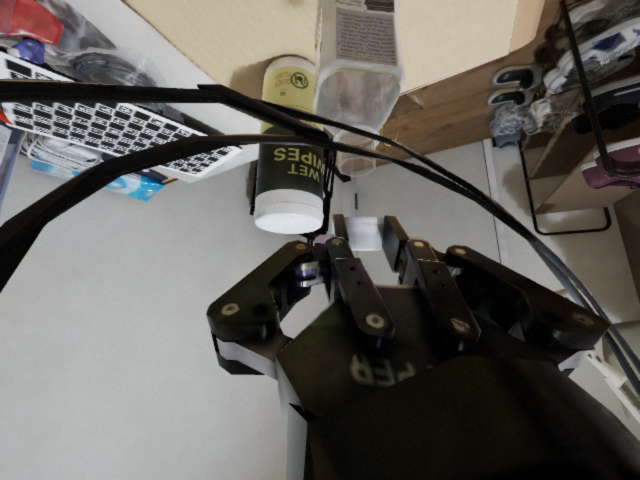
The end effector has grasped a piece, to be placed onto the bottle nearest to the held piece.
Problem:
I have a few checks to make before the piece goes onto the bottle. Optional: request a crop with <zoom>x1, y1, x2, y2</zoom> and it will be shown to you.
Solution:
<zoom>290, 130, 450, 290</zoom>
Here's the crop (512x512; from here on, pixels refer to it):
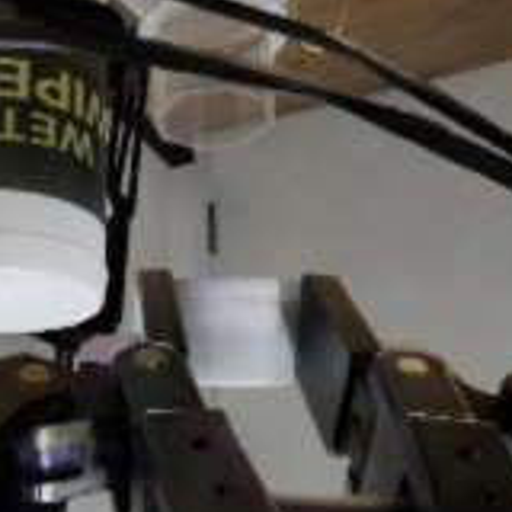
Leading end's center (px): [225, 283]
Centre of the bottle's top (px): [214, 120]
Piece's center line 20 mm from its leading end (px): [224, 374]
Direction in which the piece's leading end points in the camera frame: [0.01, -1.00, -0.01]
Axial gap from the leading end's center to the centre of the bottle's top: 32.3 mm
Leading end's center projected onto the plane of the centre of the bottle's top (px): [222, 149]
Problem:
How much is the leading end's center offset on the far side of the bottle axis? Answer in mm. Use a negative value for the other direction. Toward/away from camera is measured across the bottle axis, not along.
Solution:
13.3
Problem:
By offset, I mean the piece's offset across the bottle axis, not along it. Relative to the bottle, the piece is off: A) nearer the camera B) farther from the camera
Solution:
B
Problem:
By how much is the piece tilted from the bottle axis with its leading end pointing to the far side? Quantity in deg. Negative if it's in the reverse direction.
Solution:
-14
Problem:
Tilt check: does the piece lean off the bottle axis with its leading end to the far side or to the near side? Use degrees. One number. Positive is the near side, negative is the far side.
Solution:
14
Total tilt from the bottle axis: 14 deg
